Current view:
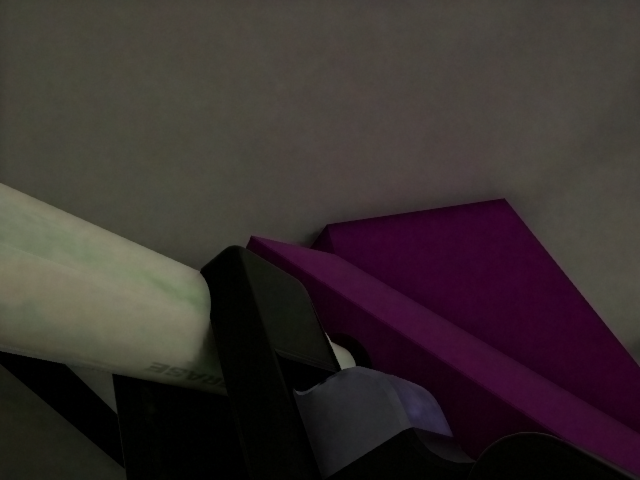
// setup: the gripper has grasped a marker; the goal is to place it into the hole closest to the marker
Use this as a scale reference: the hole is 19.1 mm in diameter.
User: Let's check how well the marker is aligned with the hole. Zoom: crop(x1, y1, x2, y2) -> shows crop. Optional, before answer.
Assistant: crop(110, 130, 460, 480)
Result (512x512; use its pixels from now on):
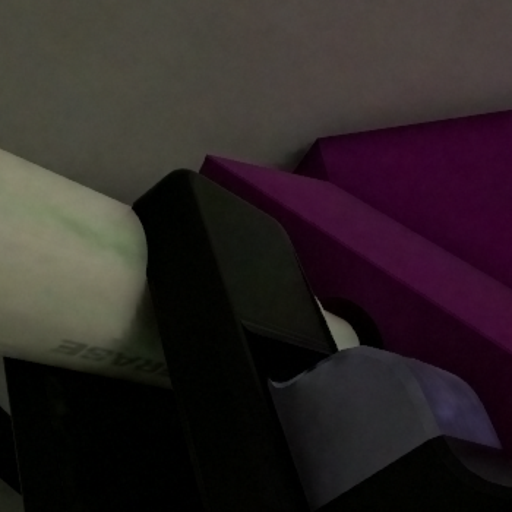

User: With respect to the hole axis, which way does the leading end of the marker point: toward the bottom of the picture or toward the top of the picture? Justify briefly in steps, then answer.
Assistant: Leading end at (326, 358)
50 mm back along its center line: (84, 280)
If it were straight, that would be at (59, 392)
The difference has a component of 108.0 px toward the top of the picture
At about 9.8 px/mm, that's 108.0 / 9.8 = 11.0 mm
Its tail end leans asin(11.0 / 50) = 13° that way, so its leading end points toward the bottom of the picture
Answer: down

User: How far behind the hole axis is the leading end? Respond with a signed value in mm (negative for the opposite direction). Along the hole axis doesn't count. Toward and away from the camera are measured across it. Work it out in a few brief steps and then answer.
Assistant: Leading end at (326, 358), hole at (332, 357)
Gap along the axis ≈ 2.3 mm
Pushed straight in, it lands at (334, 357)
Its miss has a component of 1.7 px toward the viewer
Scale that way ≈ 5.22 px/mm
Offset = 1.7 / 5.22 = 0.3 mm
Answer: -0.3

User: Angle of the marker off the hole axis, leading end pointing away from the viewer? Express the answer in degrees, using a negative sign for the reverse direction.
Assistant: 4

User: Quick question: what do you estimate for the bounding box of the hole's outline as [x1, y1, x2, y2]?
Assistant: [285, 296, 385, 419]

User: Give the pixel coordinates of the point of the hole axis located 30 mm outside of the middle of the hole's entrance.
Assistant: (205, 373)

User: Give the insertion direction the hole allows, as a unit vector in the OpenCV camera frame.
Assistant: [0.57, 0.15, 0.81]

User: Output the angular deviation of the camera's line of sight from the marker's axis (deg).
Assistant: 32

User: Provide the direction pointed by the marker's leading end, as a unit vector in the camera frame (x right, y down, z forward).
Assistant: [0.53, 0.37, 0.76]

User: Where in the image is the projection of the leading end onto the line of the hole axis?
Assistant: (325, 358)
